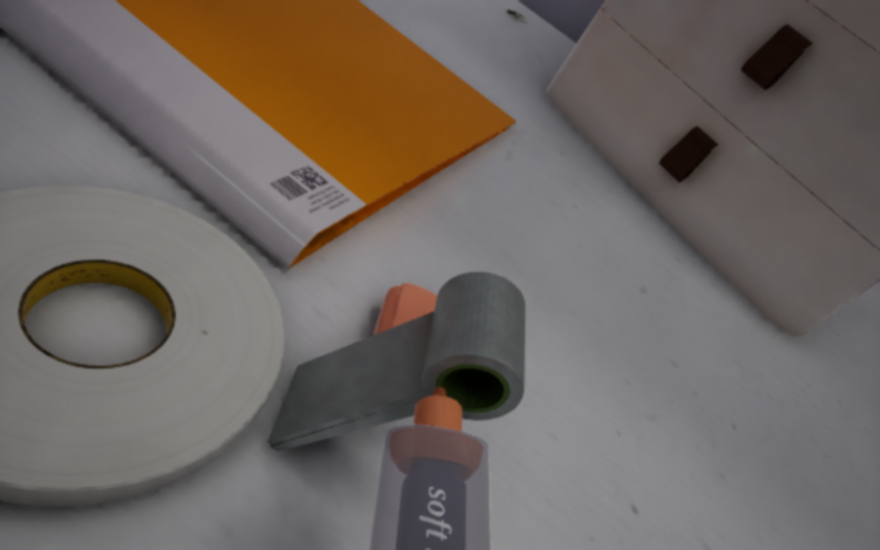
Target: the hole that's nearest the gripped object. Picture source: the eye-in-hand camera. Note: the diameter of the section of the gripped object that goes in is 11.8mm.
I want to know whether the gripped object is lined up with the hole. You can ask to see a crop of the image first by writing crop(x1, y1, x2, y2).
crop(290, 300, 540, 550)
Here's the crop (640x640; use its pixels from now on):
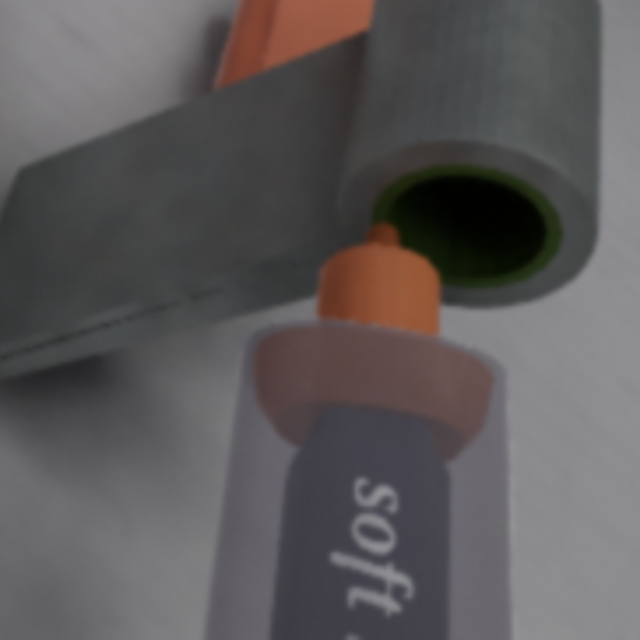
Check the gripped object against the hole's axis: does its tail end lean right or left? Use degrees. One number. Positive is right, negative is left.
+4
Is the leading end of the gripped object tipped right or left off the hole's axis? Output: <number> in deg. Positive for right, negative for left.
-4
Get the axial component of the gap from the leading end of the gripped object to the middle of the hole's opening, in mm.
0.7 mm
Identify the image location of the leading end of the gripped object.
(383, 226)
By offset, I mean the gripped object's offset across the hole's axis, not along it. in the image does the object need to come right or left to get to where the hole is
right
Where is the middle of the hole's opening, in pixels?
(466, 228)
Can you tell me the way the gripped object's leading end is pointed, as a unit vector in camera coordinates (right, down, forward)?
[0.04, -0.65, 0.76]
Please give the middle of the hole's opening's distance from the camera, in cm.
15.8 cm
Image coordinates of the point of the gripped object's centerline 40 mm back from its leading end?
(361, 619)
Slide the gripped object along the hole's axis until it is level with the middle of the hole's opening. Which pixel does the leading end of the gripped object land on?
(384, 221)
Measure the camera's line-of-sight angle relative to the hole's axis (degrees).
51 degrees
